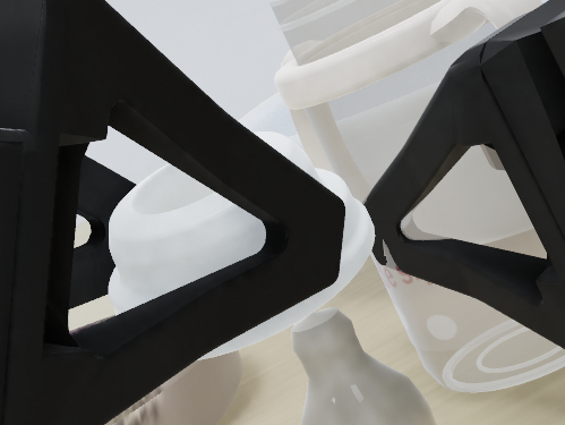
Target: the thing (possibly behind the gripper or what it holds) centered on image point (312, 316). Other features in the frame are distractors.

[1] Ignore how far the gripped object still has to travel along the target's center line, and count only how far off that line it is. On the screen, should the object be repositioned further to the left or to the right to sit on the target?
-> It should be repositioned further to the right.

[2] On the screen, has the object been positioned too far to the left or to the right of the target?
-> It has been positioned too far to the left.

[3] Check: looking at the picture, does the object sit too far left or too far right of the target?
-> Too far left

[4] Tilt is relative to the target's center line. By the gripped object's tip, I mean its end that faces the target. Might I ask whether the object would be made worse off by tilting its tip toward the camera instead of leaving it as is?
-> No

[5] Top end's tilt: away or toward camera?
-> toward

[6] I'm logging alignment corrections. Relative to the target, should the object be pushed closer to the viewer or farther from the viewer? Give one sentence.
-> It should be pushed closer to the viewer.
